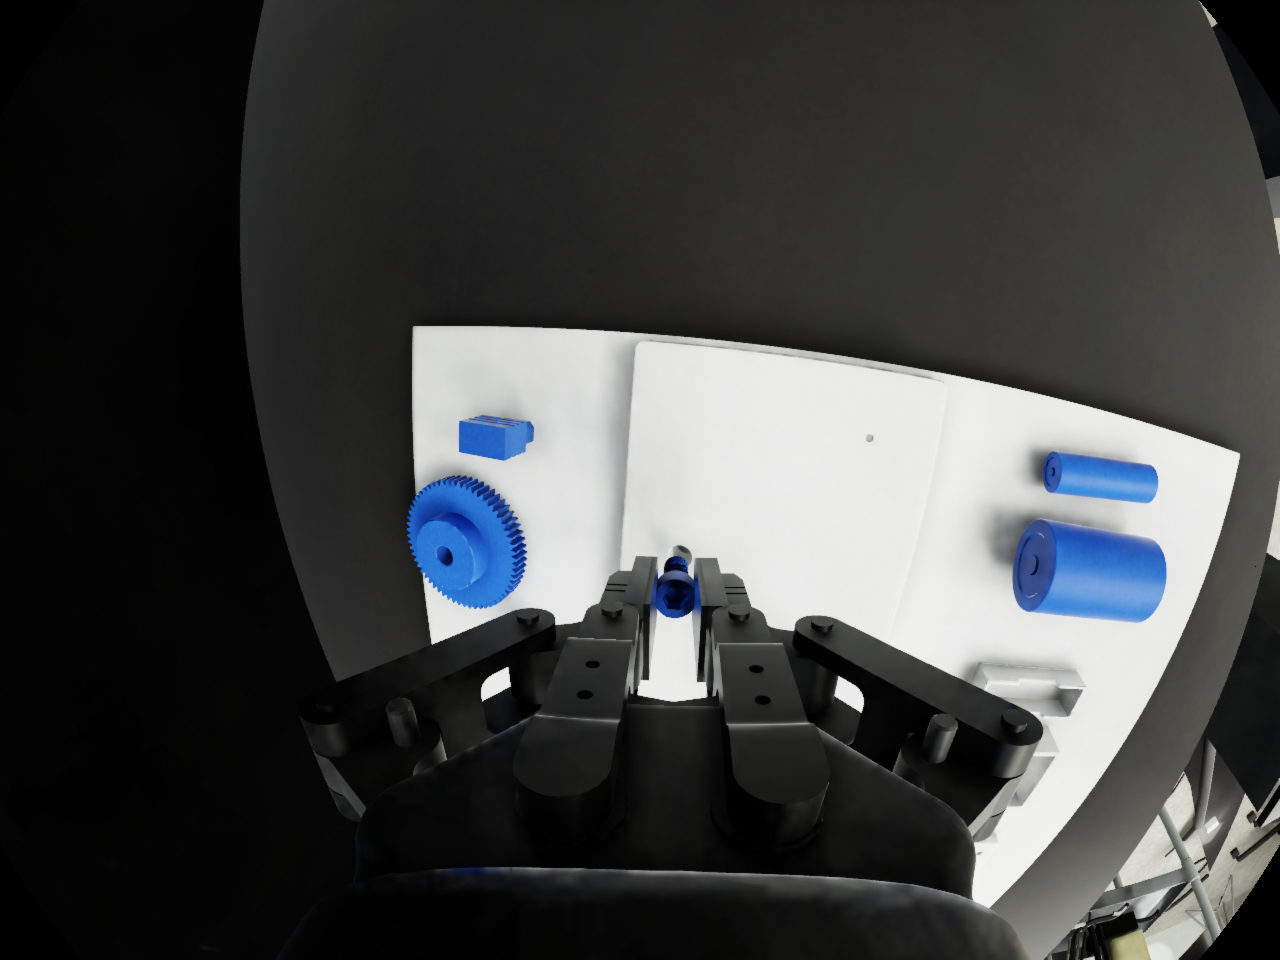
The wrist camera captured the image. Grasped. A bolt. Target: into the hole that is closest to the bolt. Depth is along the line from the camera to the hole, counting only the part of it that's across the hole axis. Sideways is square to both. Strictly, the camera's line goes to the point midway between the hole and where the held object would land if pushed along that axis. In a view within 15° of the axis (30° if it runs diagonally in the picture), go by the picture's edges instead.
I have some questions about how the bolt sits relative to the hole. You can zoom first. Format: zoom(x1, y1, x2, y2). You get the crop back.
zoom(610, 520, 710, 620)
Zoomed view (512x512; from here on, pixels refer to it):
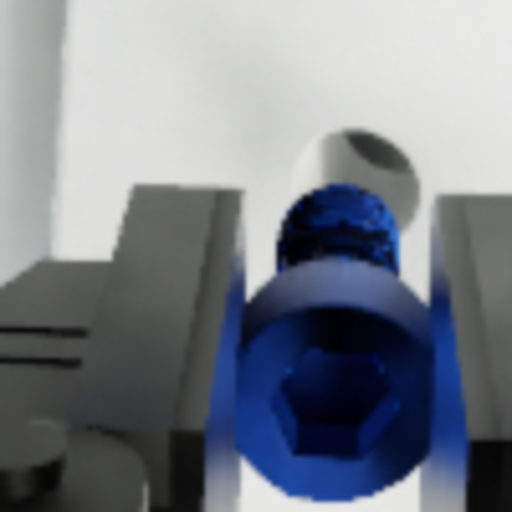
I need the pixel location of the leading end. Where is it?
(338, 239)
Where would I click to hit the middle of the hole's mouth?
(356, 189)
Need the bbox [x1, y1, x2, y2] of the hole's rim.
[295, 131, 416, 247]
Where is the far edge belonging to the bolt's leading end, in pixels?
(310, 290)
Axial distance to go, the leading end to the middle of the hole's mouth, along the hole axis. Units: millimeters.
9 mm
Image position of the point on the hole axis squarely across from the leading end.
(327, 238)
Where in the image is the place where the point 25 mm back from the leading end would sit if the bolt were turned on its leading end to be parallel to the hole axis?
(239, 409)
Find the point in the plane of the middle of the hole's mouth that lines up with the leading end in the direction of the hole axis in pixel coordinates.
(366, 190)
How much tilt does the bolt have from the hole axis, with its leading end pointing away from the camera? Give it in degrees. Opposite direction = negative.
+10
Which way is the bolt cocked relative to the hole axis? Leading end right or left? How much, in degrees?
Left, 9°
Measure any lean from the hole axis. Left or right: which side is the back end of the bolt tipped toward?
Right
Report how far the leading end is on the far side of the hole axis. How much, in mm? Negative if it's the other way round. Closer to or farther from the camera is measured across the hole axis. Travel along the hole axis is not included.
0
